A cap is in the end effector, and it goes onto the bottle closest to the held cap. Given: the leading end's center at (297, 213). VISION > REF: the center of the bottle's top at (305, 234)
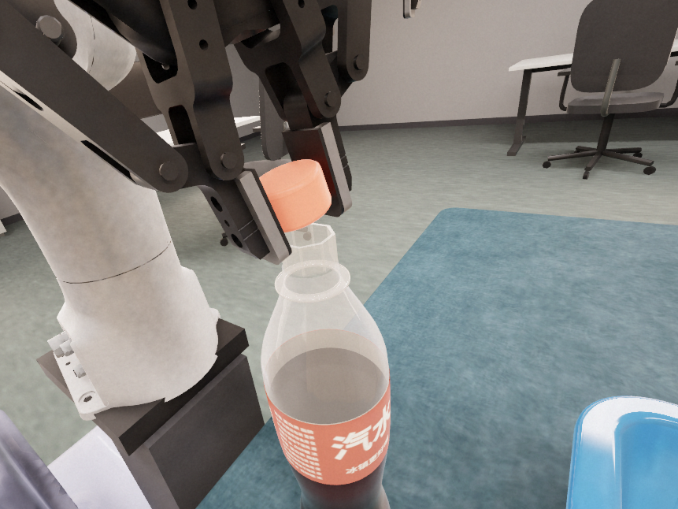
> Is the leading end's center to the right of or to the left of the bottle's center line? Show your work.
Leading end at (297, 213), bottle at (305, 234)
Gap along the axis ≈ 8.5 mm
Pushed straight on, it lands at (300, 232)
Its miss has a component of 5.0 px to the left
Scale that way ≈ 2.44 px/mm
Offset = 5.0 / 2.44 = 2.0 mm
=> left
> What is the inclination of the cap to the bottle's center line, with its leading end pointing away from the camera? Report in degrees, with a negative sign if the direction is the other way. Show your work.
Leading end at (297, 213)
10 mm back along its center line: (288, 191)
If it were straight, that would be at (294, 189)
The difference has a component of 0.7 px nearer to the camera
At about 0.76 px/mm, that's 0.7 / 0.76 = 0.9 mm
Its back end leans asin(0.9 / 10) = 5° that way, so its leading end points further from the camera
=> 5
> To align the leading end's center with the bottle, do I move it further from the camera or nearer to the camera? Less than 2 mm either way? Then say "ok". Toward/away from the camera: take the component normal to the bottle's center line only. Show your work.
Leading end at (297, 213), bottle at (305, 234)
Gap along the axis ≈ 8.5 mm
Pushed straight on, it lands at (300, 232)
Its miss has a component of 2.8 px further from the camera
Scale that way ≈ 0.99 px/mm
Offset = 2.8 / 0.99 = 2.8 mm
=> nearer
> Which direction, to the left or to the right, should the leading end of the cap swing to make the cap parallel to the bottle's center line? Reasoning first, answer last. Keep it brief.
Leading end at (297, 213)
10 mm back along its center line: (288, 191)
If it were straight, that would be at (294, 189)
The difference has a component of 5.7 px to the left
At about 2.57 px/mm, that's 5.7 / 2.57 = 2.2 mm
Its back end leans asin(2.2 / 10) = 13° that way, so its leading end points to the right
=> left
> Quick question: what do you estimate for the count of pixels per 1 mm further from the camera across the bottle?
1.0
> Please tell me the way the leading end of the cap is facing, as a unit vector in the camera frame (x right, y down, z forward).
[0.37, 0.77, 0.51]
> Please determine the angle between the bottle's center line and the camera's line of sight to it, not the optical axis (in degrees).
66°
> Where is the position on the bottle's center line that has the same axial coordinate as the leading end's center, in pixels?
(303, 215)
